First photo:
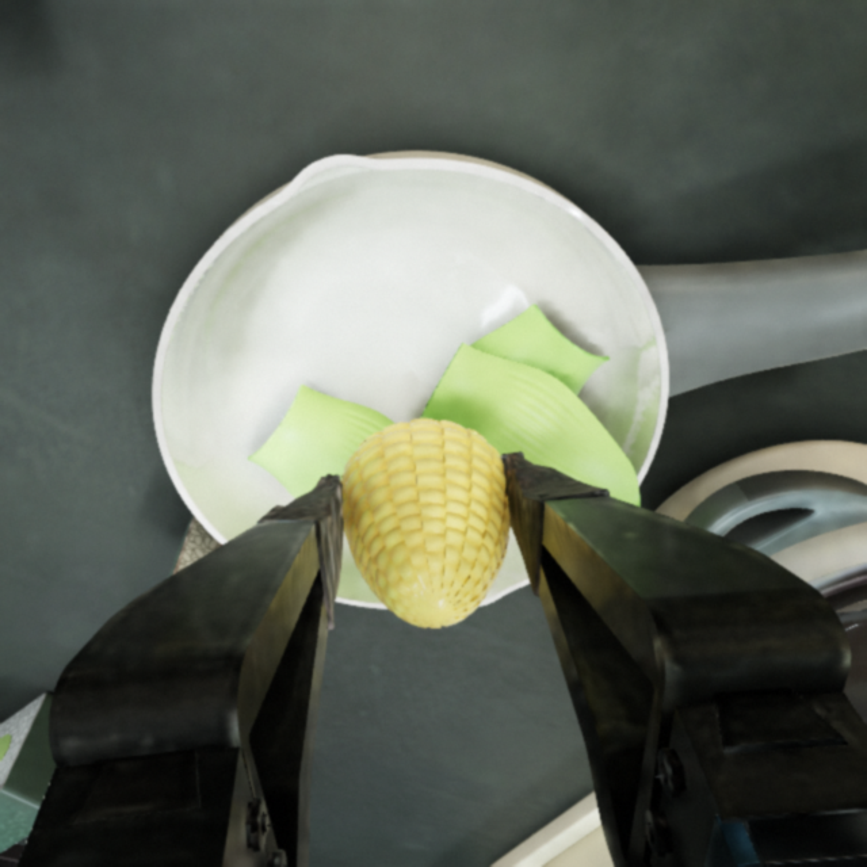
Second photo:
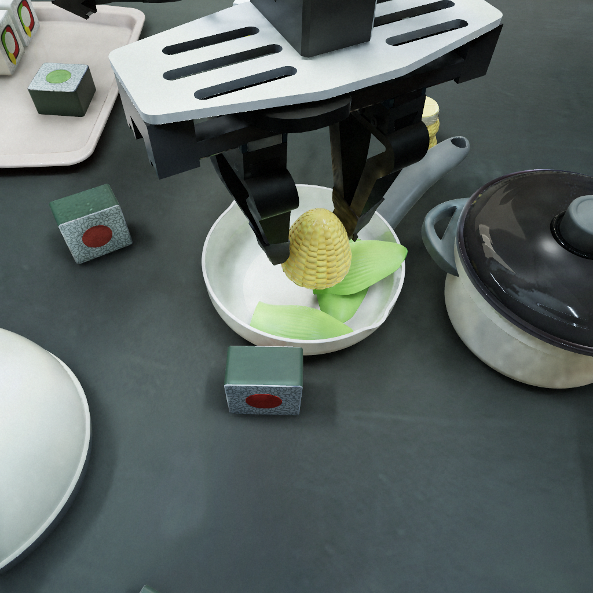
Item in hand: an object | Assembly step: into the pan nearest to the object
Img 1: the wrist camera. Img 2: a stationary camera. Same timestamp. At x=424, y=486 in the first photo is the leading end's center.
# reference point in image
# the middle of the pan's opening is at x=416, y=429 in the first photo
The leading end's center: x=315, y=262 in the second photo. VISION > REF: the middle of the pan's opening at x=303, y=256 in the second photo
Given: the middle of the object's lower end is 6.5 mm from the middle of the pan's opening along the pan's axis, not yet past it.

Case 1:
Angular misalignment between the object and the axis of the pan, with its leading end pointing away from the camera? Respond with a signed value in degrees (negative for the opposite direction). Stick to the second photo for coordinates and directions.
0

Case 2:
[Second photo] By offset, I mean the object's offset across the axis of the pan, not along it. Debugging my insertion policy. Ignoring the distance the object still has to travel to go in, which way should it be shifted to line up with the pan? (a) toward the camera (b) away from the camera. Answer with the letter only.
b

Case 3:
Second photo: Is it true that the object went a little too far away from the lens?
No
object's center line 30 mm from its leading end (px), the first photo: x=433, y=580
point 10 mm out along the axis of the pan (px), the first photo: x=418, y=454
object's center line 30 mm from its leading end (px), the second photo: x=318, y=225
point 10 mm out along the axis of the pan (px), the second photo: x=303, y=244
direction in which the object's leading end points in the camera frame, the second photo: [-0.03, 0.57, 0.82]
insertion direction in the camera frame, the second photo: [-0.03, 0.57, 0.82]
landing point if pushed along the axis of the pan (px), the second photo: x=314, y=269
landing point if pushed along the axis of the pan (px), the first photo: x=423, y=470
